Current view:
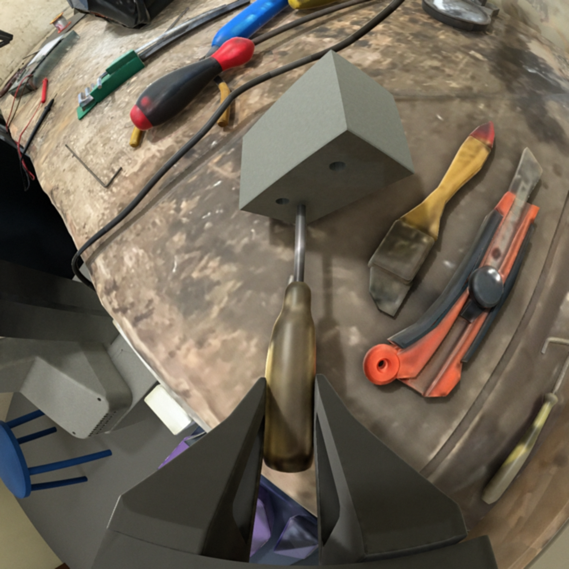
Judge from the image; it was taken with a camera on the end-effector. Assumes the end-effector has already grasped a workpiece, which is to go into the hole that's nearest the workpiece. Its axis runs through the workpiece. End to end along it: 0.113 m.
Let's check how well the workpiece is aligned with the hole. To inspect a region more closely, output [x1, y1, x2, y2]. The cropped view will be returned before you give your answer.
[240, 190, 340, 290]
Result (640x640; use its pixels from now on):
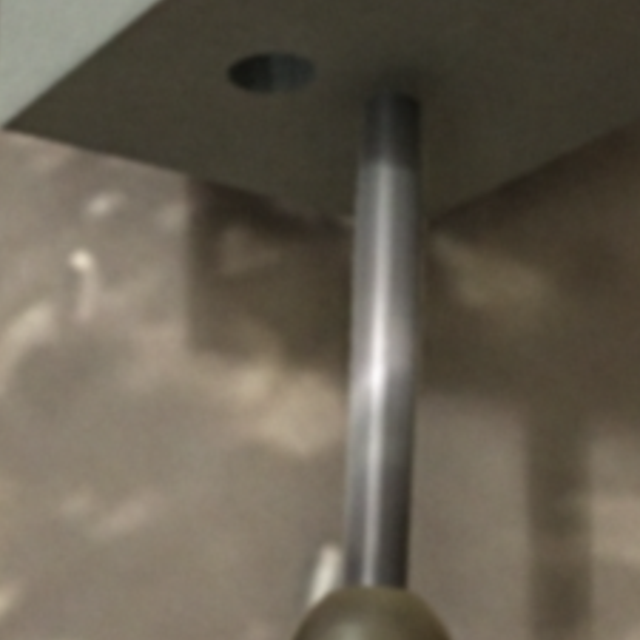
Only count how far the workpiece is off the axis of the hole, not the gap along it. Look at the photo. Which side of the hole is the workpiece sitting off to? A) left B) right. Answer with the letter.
B
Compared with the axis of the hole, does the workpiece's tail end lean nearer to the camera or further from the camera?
nearer
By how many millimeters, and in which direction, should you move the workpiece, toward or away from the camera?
2.9 mm toward the camera
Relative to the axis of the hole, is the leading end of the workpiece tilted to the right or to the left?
right
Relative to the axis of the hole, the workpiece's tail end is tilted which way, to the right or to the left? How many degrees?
3° left
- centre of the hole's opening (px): (272, 73)
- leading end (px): (392, 98)
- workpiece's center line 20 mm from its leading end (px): (387, 350)
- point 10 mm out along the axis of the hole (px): (274, 202)
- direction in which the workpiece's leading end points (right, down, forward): [0.04, -0.96, 0.28]
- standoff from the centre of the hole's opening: 0.8 mm
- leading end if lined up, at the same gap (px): (272, 83)
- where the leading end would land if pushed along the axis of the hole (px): (392, 88)
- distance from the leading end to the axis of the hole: 9.0 mm
